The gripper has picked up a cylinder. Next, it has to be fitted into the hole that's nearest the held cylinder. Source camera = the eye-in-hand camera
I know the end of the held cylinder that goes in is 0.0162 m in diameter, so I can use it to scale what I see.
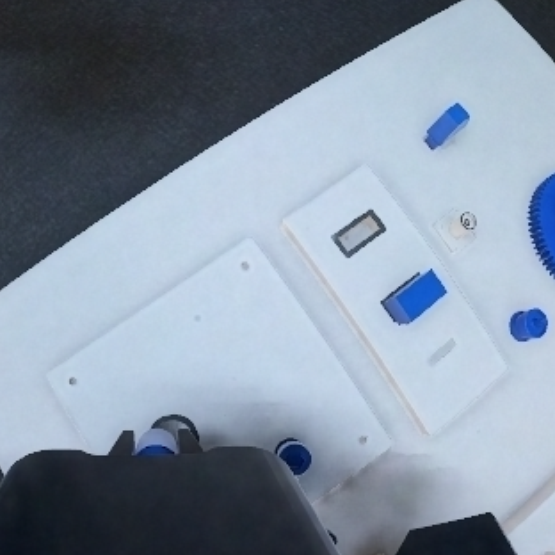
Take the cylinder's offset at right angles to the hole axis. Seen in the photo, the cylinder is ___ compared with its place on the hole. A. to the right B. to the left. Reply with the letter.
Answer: B
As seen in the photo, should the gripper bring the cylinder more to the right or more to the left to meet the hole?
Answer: It should bring it more to the right.
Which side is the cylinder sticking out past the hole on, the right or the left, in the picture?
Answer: left
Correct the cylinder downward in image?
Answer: No
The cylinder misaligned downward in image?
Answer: Yes
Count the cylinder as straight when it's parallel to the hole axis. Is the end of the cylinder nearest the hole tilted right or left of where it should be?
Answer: left
